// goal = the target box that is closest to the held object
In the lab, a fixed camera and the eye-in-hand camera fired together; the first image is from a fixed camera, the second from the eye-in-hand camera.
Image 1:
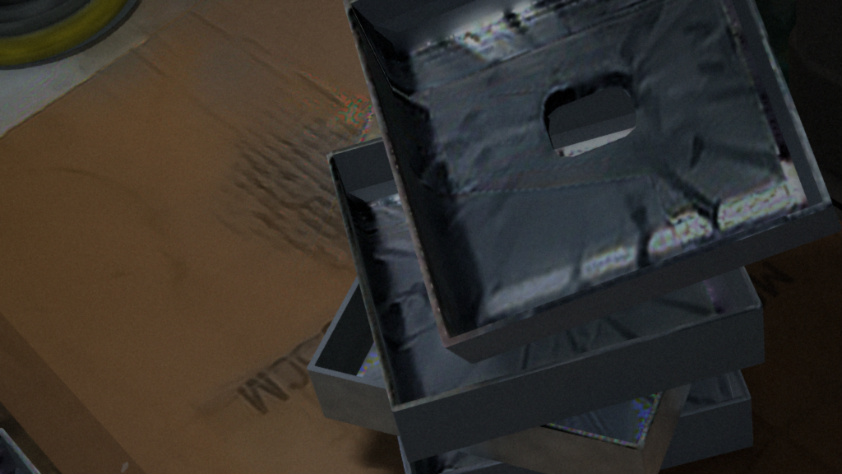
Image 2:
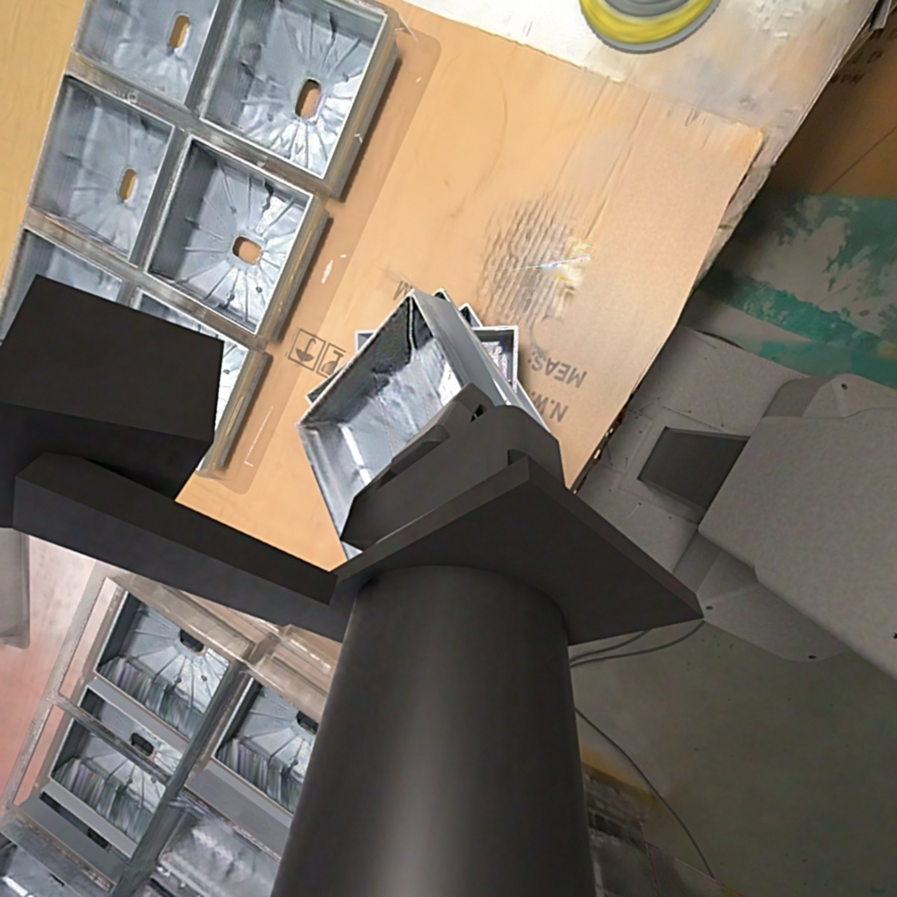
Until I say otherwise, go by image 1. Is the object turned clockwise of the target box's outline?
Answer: Yes.

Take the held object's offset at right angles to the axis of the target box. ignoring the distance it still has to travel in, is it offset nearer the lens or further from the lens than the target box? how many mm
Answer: further from the lens, 0.8 mm

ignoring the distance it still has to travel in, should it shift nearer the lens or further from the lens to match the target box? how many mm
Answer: nearer the lens, 0.8 mm

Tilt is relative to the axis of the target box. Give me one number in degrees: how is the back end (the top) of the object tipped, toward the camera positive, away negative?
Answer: +26°

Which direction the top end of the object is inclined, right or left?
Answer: It is inclined to the left.

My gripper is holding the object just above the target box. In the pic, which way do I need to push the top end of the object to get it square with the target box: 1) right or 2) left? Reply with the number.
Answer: 1

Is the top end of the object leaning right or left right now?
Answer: Left

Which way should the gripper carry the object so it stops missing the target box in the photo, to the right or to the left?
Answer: It should carry it to the left.

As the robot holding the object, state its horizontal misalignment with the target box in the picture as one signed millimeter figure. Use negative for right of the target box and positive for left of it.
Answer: -27.9 mm
